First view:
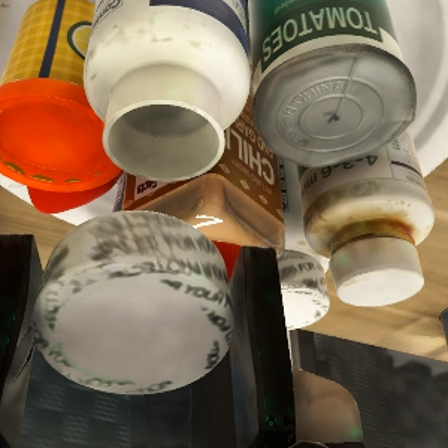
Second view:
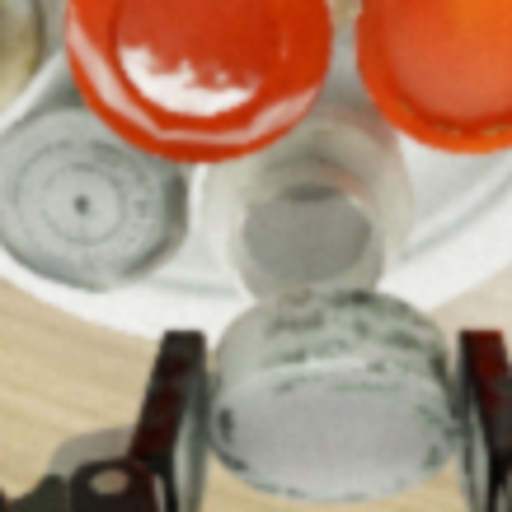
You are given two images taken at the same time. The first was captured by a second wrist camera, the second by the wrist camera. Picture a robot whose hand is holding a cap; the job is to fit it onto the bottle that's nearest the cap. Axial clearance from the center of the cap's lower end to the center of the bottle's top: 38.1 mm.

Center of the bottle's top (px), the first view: (163, 144)
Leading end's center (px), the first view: (137, 276)
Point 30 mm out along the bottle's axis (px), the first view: (158, 245)
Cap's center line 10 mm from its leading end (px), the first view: (135, 310)
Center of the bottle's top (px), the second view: (306, 256)
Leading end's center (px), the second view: (331, 357)
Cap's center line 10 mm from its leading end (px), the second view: (332, 406)
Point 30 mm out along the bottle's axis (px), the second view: (305, 333)
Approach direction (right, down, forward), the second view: [-0.05, -0.36, 0.93]
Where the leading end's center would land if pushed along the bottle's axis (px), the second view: (327, 254)
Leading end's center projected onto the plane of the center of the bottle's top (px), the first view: (147, 144)
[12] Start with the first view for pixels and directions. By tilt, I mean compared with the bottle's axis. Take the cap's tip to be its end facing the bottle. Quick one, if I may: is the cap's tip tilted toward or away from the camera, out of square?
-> Away
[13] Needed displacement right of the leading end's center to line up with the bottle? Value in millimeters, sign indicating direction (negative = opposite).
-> 4
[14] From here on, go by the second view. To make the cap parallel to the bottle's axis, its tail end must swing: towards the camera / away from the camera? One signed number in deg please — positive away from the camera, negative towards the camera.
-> -19
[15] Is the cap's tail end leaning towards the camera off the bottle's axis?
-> No
